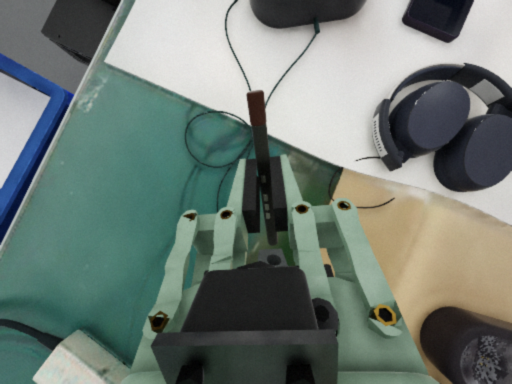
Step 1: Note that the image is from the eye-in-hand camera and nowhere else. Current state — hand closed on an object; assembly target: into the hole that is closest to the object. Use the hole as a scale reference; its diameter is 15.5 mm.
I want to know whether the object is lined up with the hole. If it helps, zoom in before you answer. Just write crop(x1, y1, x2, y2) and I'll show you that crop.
crop(230, 190, 330, 290)
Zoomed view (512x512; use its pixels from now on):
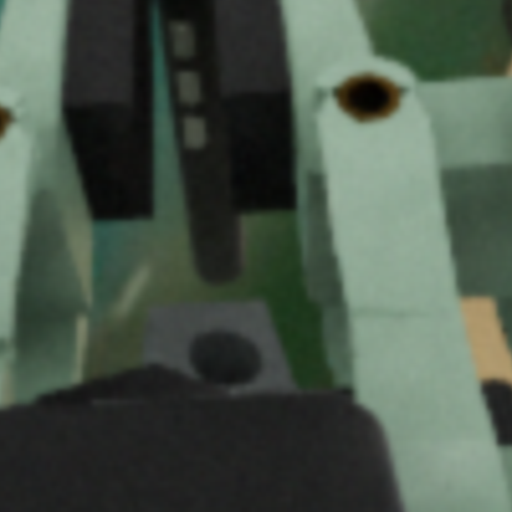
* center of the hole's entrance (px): (225, 357)
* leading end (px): (220, 267)
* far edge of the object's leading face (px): (222, 247)
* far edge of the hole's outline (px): (228, 330)
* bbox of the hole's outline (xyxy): [188, 330, 262, 386]
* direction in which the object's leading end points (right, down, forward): [0.13, 0.83, 0.55]
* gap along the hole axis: 23.3 mm
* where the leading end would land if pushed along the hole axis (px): (208, 356)
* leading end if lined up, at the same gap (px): (238, 268)
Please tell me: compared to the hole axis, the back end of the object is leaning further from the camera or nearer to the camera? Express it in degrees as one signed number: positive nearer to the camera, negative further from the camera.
+9
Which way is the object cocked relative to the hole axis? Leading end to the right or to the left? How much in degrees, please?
right, 10°
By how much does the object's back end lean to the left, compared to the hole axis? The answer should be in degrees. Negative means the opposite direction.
+10
